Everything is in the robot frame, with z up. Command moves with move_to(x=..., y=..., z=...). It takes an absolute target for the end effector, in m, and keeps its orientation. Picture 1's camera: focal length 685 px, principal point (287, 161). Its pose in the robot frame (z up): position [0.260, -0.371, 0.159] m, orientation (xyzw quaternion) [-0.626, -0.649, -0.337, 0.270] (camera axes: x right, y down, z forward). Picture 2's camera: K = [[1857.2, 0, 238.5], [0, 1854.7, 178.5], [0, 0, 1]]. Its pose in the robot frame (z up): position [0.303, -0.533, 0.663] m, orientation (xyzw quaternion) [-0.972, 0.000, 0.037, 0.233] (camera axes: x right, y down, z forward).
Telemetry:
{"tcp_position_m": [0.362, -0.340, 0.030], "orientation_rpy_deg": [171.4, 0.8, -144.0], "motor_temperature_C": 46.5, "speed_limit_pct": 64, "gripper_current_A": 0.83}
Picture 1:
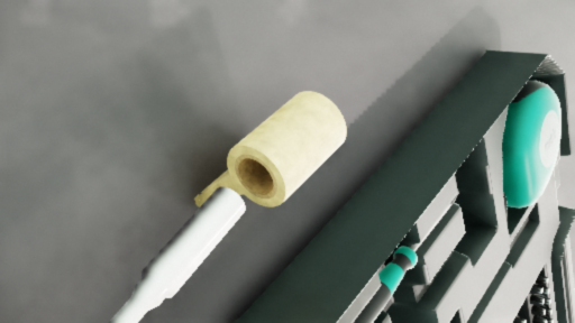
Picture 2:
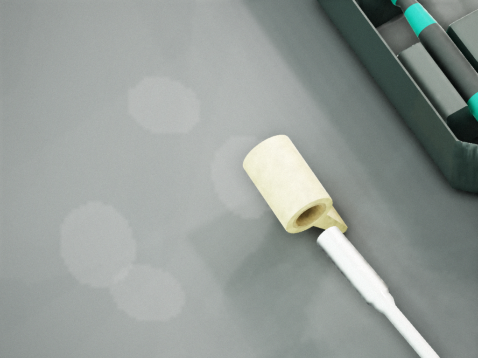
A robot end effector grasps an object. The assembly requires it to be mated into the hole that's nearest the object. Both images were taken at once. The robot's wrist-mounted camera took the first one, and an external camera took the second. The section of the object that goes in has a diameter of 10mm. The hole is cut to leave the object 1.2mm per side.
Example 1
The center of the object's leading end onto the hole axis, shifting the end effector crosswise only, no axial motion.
move_to(x=0.361, y=-0.341, z=0.032)
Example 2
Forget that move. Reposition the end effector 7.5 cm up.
move_to(x=0.362, y=-0.340, z=0.105)
